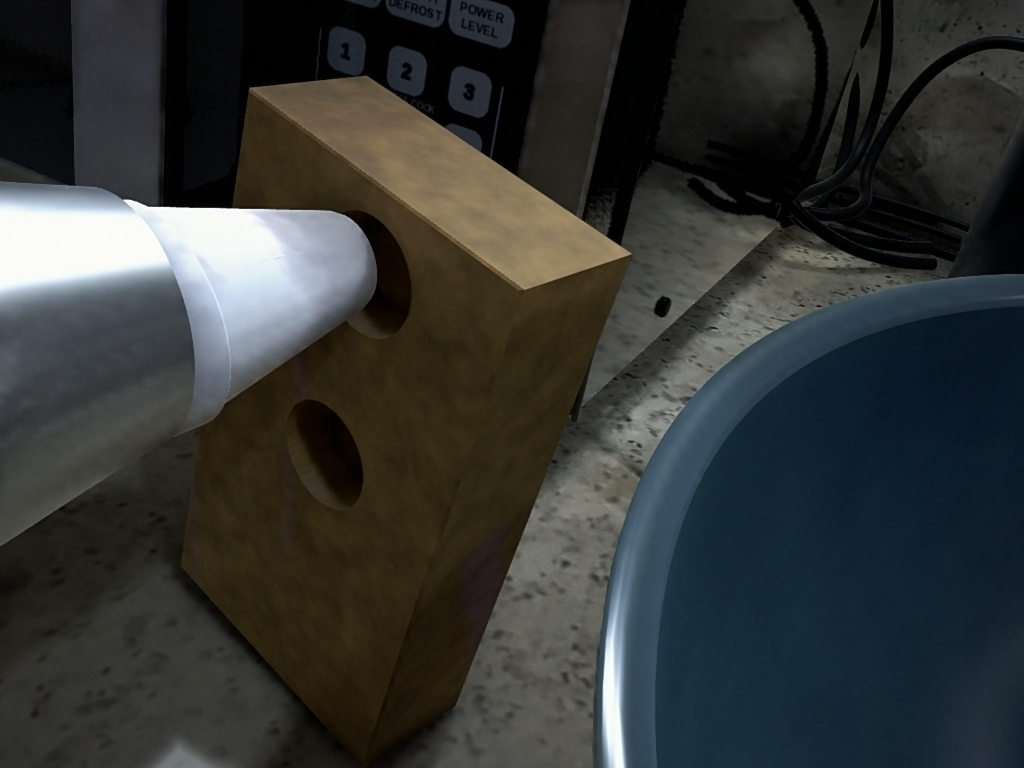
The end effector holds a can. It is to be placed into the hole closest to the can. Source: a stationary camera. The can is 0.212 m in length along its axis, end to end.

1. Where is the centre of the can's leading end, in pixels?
(351, 260)
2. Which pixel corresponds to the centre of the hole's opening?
(365, 275)
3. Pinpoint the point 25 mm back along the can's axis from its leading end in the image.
(231, 292)
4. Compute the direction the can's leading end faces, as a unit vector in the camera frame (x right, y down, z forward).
[0.66, -0.28, 0.70]
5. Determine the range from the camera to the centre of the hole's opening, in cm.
19.4 cm
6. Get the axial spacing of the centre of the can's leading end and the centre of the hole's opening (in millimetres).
2.1
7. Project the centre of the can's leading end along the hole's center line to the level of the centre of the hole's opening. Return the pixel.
(360, 258)
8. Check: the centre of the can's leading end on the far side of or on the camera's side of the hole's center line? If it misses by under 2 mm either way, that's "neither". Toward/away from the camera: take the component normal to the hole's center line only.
neither
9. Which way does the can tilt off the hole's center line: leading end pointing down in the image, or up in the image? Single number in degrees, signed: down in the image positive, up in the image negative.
0
